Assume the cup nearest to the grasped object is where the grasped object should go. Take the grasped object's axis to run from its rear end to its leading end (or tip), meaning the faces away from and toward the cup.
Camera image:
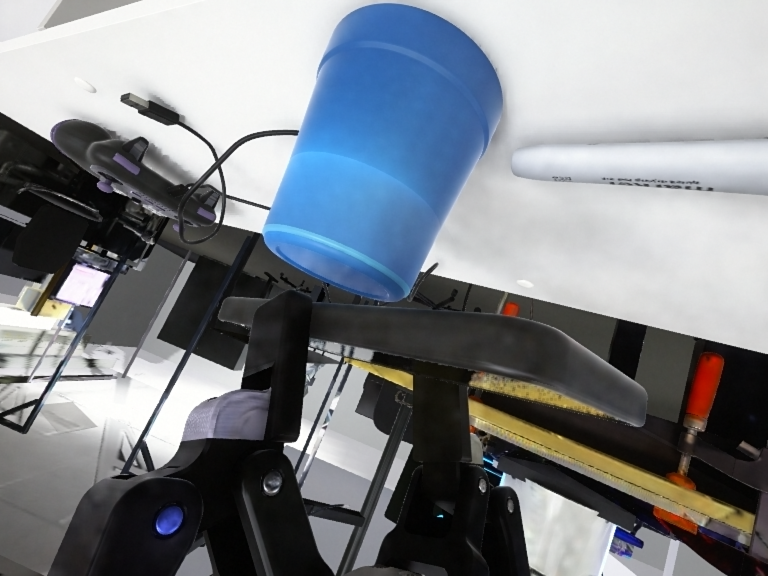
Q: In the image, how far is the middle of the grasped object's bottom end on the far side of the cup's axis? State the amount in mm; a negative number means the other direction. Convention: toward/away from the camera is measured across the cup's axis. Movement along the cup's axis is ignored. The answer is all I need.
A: -13.9

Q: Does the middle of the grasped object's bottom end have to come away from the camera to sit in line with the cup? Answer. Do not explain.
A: Yes

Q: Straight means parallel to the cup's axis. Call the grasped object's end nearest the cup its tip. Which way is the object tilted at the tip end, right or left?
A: Left

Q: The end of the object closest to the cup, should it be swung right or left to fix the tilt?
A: It should be swung right.

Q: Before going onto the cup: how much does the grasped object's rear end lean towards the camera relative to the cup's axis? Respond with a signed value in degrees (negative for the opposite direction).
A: 2

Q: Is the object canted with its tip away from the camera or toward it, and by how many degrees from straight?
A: Tip away from the camera, 2°

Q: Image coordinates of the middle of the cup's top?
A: (332, 274)

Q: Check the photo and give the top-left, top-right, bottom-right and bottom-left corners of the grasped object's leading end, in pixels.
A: (219, 294), (544, 312), (655, 391), (343, 337)

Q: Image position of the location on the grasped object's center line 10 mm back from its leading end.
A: (379, 361)

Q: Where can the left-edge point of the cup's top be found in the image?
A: (263, 245)

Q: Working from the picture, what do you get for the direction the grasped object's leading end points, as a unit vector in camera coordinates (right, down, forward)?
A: [0.26, -0.94, 0.23]

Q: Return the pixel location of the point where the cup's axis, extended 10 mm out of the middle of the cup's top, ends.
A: (321, 298)

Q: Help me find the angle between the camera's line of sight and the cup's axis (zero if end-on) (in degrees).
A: 80

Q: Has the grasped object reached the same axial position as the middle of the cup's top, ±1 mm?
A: No

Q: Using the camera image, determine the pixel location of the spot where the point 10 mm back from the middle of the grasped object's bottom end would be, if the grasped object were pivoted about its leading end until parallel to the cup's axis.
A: (376, 360)

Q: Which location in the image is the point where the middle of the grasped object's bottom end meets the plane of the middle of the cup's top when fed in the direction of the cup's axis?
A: (402, 295)

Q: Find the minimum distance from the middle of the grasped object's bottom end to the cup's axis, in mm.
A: 29.2

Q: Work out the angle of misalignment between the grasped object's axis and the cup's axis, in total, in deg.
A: 7
